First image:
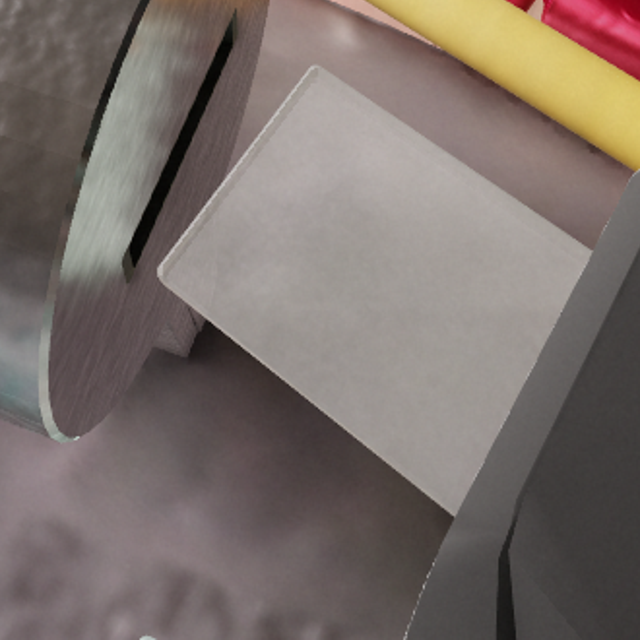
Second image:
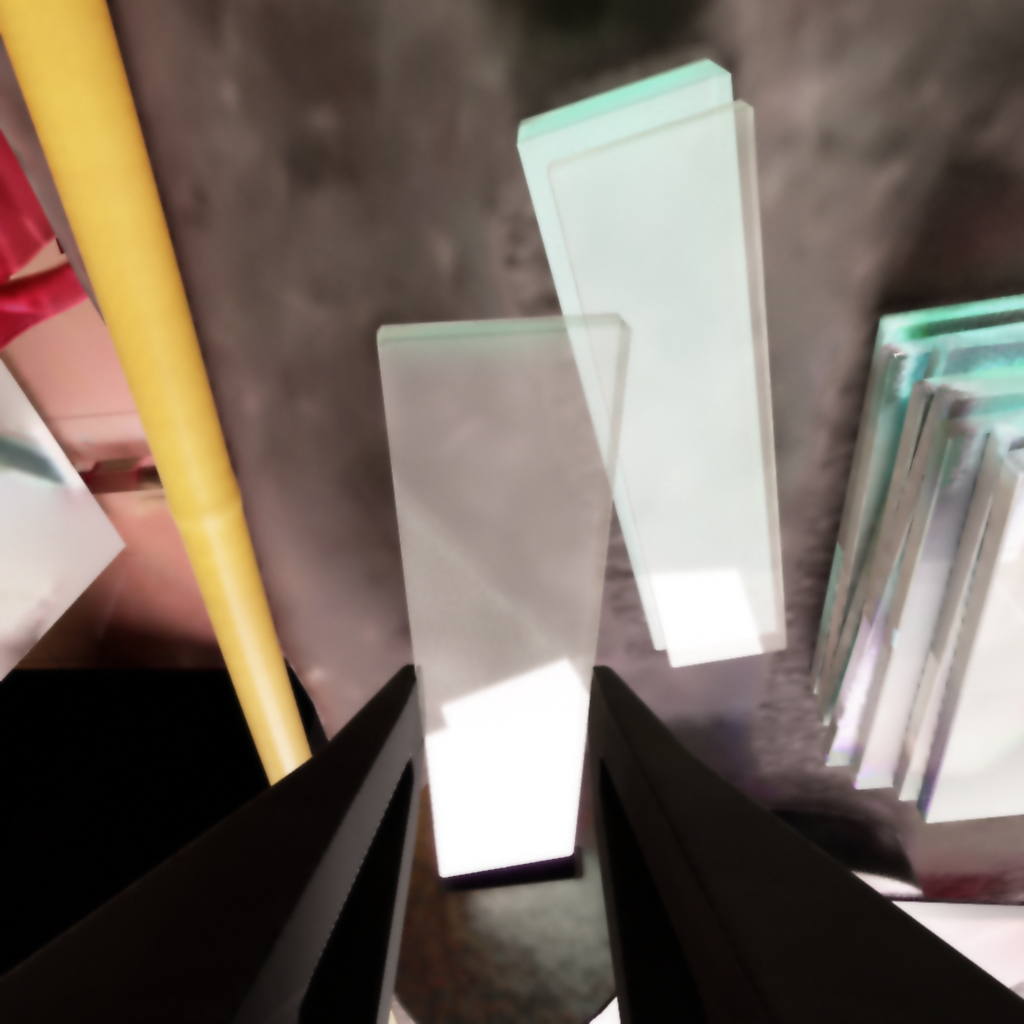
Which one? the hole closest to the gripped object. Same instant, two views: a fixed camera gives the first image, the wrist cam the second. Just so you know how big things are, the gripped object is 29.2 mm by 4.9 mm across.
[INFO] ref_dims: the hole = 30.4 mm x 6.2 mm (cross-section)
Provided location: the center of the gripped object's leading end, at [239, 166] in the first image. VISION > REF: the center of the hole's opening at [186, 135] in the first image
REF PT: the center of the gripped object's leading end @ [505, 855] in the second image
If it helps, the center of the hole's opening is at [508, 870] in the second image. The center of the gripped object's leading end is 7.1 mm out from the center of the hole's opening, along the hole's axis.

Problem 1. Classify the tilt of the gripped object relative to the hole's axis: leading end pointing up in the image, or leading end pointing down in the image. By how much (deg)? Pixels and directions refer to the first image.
Up, 17.9 deg
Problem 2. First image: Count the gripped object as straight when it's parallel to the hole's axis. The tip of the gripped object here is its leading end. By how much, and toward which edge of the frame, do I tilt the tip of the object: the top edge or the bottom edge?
17.9° toward the bottom edge
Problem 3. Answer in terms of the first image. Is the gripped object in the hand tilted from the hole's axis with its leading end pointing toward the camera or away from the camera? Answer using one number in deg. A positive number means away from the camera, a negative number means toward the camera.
2.9
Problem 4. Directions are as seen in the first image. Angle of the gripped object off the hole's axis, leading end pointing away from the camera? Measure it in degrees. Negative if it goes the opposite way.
2.9
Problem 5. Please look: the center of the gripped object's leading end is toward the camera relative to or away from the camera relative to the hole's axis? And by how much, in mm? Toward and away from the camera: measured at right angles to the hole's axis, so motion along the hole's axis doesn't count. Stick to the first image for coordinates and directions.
Toward, 0.5 mm
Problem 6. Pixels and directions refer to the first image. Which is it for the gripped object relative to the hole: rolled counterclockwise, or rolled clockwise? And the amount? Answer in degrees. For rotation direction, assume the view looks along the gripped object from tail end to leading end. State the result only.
Counterclockwise, 11.0 deg
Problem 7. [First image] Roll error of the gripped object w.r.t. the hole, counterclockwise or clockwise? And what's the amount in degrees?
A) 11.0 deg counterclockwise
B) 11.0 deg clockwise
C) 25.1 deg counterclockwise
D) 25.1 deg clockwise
A
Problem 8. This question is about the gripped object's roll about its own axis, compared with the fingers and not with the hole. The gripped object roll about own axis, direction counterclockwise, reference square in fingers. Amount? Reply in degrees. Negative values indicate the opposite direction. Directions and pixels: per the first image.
9.9
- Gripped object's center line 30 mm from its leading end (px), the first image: [465, 333]
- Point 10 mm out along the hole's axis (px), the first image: [267, 161]
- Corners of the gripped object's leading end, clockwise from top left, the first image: [314, 60], [313, 75], [158, 280], [153, 272]
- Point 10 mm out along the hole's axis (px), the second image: [494, 851]
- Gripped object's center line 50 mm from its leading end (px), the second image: [505, 705]
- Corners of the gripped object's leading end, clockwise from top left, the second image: [437, 855], [568, 833], [573, 855], [439, 878]
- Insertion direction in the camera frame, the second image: [0.29, 0.73, 0.62]
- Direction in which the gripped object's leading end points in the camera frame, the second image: [-0.01, 0.82, 0.58]
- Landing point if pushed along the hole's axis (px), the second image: [515, 868]
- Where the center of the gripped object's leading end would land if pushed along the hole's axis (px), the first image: [181, 148]
